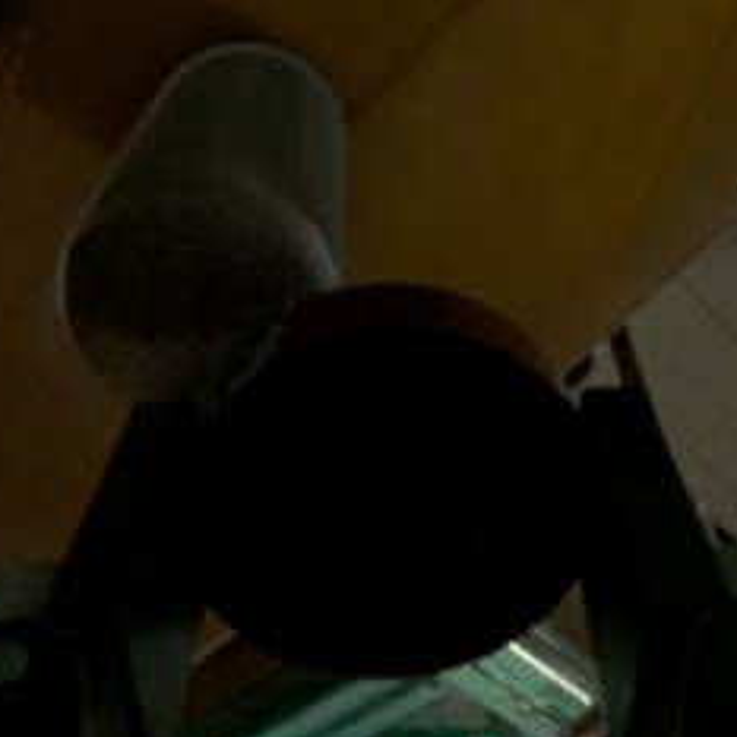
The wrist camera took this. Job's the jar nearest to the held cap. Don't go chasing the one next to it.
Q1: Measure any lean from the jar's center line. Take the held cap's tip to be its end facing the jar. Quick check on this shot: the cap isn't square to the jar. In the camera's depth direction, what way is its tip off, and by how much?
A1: Away from the camera, 4.5°
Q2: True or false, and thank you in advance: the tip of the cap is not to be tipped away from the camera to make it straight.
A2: True
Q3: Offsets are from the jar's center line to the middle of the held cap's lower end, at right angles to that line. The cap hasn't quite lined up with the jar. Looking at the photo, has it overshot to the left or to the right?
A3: It has overshot to the right.
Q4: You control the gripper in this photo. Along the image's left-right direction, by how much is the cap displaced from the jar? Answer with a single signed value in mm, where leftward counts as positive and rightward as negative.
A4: -25.6 mm
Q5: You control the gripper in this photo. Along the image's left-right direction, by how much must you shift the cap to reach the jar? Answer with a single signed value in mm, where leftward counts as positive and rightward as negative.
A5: +25.6 mm
